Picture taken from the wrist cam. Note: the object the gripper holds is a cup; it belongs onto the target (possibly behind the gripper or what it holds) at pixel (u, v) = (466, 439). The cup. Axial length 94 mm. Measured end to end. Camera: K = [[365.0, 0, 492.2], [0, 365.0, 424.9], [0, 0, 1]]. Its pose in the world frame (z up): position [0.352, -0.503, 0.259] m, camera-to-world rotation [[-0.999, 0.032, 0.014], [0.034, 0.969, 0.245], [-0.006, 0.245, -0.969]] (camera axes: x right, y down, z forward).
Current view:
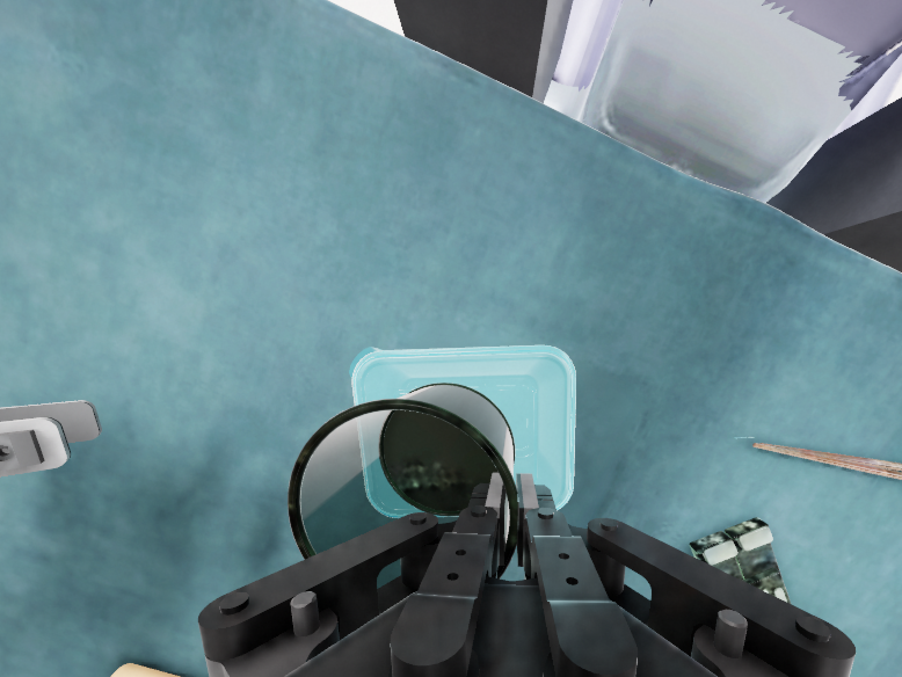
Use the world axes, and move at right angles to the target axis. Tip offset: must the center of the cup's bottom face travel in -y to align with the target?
Yes

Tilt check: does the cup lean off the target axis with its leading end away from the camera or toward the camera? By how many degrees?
Away, 1°

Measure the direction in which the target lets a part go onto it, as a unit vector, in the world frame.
[0.00, 0.00, -1.00]

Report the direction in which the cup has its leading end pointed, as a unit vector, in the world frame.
[-0.06, 0.05, -1.00]

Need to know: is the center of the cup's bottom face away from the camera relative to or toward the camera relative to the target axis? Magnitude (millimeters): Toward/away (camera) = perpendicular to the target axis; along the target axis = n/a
Away, 8 mm

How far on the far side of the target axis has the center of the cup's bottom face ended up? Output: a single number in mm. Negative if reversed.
8

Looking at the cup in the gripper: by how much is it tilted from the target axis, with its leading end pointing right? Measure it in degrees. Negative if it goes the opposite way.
4

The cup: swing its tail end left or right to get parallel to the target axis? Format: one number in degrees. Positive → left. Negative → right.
-4

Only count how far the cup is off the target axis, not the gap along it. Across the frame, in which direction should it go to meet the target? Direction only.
right

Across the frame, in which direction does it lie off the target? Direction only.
left
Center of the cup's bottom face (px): [446, 450]
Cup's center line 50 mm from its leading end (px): [427, 478]
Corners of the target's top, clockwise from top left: [392, 391], [536, 386], [536, 484], [402, 488]
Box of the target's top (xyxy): [392, 386, 536, 488]
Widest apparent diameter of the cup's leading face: 137 px
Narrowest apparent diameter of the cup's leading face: 129 px
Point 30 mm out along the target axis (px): [462, 453]
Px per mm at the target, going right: 1.5

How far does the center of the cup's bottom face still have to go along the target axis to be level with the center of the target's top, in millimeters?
Hard to tell at this size: about 0 to 25 mm. A closer look would settle it.
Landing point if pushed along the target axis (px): [449, 444]
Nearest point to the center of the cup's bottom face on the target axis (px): [465, 444]
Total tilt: 4°
